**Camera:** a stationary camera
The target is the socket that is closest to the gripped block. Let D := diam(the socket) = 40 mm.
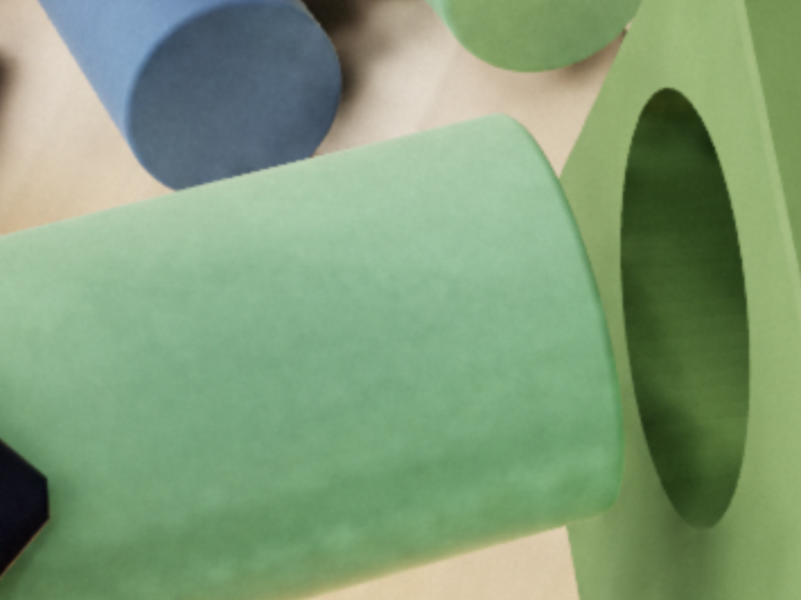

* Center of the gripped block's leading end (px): [555, 313]
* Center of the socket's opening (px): [681, 310]
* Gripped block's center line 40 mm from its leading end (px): [120, 426]
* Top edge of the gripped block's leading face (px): [504, 110]
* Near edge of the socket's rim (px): [747, 305]
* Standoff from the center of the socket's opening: 11.7 mm
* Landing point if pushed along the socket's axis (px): [680, 302]
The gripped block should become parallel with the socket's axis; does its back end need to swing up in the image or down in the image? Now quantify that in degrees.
Up, 9 degrees
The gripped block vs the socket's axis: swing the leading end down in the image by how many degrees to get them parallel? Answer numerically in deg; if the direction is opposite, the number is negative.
9
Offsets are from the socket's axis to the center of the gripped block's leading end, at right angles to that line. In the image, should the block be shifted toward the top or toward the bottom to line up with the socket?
Toward the bottom
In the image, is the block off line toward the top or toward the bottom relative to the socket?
Toward the top
